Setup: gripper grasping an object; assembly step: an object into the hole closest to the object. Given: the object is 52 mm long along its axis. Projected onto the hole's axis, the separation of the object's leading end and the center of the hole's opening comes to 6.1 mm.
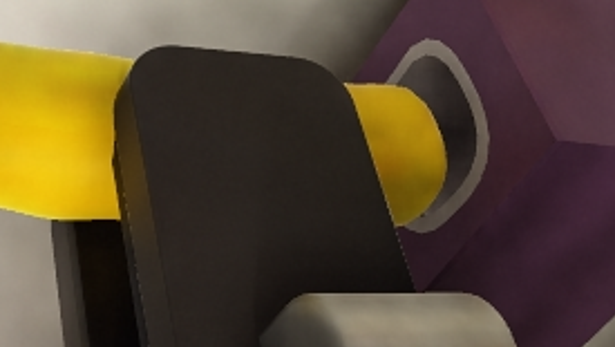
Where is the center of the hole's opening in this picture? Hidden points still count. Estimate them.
(423, 134)

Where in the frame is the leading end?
(417, 157)

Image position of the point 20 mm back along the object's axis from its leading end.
(250, 143)

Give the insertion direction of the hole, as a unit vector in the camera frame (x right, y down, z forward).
[0.84, 0.16, 0.53]

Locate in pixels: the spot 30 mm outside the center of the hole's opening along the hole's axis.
(185, 109)

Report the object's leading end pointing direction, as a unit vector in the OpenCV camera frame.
[0.85, 0.15, 0.51]

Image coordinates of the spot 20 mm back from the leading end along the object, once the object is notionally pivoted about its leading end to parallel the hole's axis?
(252, 141)

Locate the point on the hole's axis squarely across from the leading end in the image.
(379, 129)

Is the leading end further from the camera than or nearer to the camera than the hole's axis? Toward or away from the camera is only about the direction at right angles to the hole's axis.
Nearer

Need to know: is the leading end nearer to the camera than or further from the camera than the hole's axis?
Nearer

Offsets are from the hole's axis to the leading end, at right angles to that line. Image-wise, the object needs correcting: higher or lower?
Higher

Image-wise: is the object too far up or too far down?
Too far down
